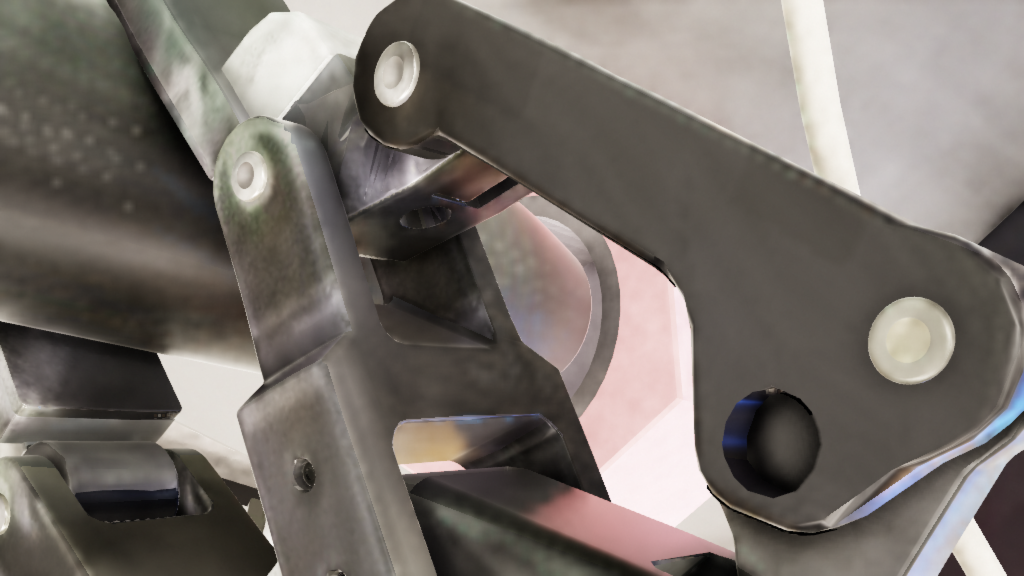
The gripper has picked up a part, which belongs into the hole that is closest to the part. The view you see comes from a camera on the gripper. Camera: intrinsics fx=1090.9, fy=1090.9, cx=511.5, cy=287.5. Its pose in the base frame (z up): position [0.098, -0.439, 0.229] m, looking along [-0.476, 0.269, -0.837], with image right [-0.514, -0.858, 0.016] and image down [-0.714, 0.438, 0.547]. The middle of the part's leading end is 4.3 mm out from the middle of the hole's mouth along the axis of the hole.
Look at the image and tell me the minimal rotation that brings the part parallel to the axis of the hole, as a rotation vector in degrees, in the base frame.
[0, -1, 1]

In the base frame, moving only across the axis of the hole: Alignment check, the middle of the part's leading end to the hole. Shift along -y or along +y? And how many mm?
+y, 8.5 mm

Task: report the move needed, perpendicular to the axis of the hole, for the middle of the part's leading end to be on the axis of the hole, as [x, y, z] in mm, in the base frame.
[0.2, 8.5, -5.4]

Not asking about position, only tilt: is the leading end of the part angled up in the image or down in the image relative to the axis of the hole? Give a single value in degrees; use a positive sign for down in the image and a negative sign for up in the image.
1

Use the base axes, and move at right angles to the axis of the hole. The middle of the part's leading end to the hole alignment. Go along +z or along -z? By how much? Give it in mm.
-z, 5.4 mm

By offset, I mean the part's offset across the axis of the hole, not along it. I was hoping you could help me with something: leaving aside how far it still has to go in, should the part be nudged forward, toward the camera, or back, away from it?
back

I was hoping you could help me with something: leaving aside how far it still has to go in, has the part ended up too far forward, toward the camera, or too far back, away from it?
forward

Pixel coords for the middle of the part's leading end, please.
[539, 316]

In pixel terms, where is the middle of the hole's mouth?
[513, 323]

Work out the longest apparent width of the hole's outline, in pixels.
223 px

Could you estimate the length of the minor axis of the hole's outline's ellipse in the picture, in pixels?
162 px

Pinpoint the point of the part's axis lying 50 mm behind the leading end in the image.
[315, 245]

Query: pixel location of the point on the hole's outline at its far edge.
[440, 302]

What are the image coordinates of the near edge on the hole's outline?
[597, 348]

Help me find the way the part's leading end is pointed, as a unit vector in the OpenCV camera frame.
[0.66, 0.22, 0.72]

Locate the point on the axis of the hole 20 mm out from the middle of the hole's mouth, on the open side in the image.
[436, 302]

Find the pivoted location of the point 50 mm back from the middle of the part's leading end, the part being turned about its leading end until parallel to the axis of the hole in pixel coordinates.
[314, 250]

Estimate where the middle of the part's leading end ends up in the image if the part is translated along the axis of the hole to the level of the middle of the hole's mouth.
[555, 321]
